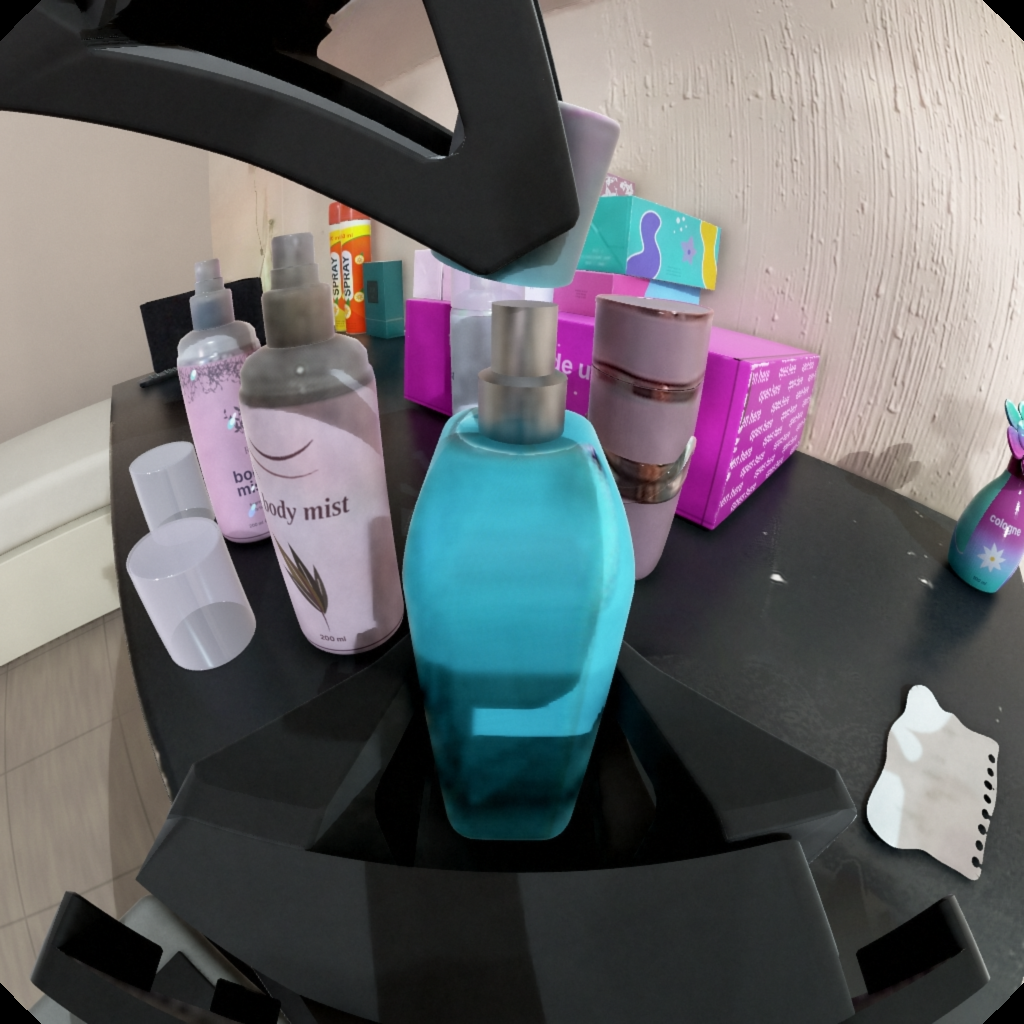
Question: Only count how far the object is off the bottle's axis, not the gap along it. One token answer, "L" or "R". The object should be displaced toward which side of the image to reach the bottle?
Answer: R
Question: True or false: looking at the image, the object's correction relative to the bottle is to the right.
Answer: True
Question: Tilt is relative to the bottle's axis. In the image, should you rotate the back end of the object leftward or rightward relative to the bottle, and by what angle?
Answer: Leftward, 12.4°
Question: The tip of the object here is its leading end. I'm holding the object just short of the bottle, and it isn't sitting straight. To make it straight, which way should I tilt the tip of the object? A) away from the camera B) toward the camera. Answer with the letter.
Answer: B
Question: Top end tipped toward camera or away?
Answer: toward
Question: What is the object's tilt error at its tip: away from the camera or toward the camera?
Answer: The tip is off by 14.3° away from the camera.
